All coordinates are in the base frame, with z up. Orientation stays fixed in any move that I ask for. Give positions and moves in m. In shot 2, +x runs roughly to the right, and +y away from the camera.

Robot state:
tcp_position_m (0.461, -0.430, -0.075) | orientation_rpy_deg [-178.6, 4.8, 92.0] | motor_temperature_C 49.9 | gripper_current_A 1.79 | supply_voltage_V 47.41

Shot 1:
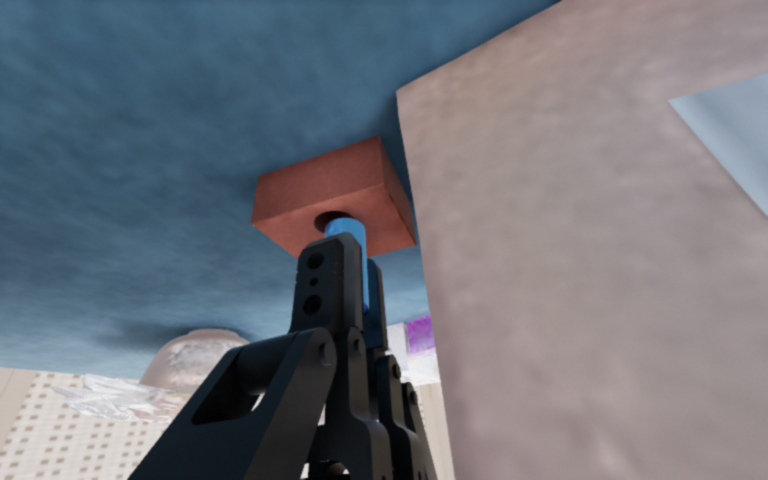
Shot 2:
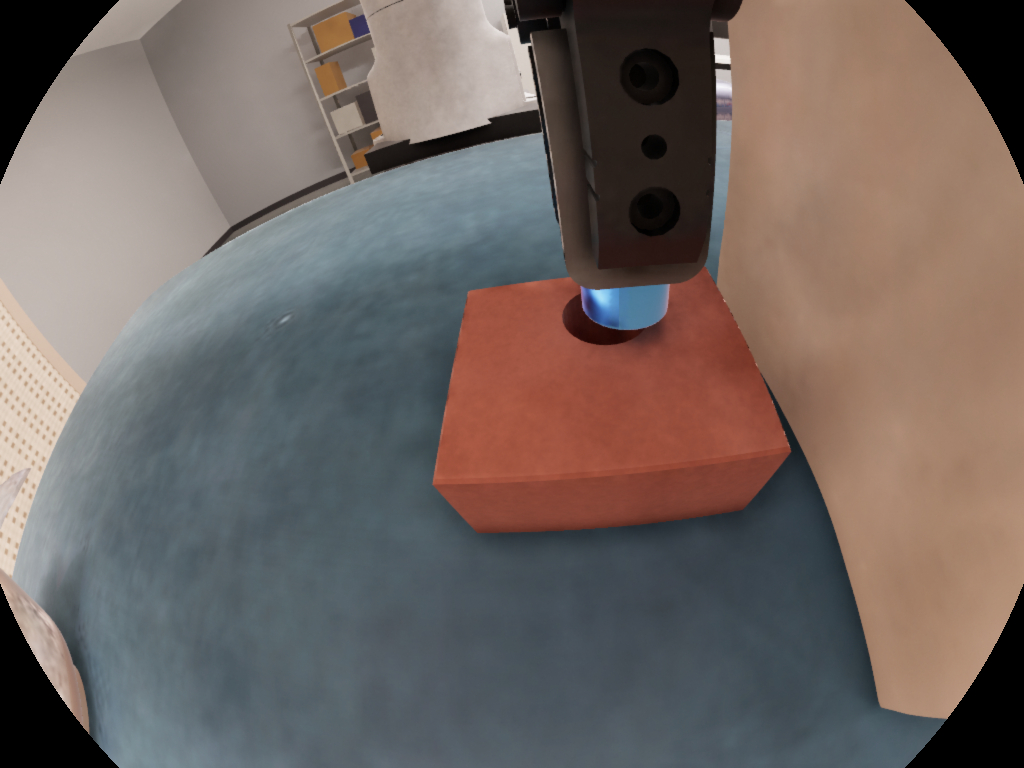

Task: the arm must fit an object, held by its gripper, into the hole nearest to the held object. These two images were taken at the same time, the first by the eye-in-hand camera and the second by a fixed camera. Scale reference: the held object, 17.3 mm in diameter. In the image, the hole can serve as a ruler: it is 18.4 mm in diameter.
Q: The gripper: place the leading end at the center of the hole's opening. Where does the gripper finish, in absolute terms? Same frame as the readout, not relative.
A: (0.457, -0.428, -0.079)

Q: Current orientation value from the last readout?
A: [-178.6, 4.8, 92.0]
